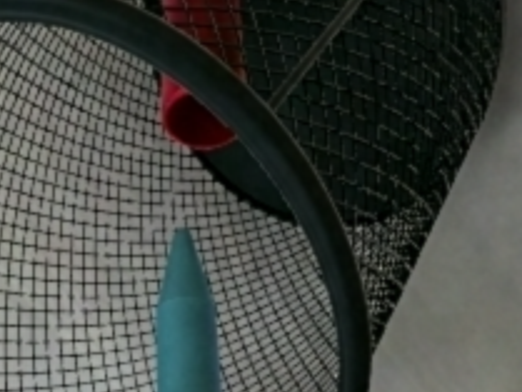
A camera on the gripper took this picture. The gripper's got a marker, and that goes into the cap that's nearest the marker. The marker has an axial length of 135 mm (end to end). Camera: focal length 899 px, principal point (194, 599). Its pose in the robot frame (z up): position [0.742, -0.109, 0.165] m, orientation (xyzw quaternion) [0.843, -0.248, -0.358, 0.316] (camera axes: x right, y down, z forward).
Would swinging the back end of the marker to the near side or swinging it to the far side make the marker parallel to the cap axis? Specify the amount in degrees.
near side, 6.6°

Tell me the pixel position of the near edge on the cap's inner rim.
(204, 90)

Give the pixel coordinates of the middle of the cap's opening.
(204, 119)

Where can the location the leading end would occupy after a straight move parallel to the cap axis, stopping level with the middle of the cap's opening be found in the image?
(179, 121)

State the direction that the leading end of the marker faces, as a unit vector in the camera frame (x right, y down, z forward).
[-0.04, -0.99, 0.11]

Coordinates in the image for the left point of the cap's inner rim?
(167, 120)

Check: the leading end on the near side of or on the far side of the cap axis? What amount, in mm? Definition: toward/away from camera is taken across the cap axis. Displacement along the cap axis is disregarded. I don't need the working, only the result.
far side, 0.3 mm

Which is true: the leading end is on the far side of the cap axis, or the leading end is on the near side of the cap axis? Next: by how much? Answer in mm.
far side, 0.3 mm

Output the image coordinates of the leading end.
(182, 232)

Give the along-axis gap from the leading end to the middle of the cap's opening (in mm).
23.7 mm

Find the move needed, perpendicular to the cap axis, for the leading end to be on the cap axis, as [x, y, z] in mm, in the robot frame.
[3.3, -2.8, -2.1]

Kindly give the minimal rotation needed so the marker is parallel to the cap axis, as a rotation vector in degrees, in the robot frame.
[-5, 4, 3]
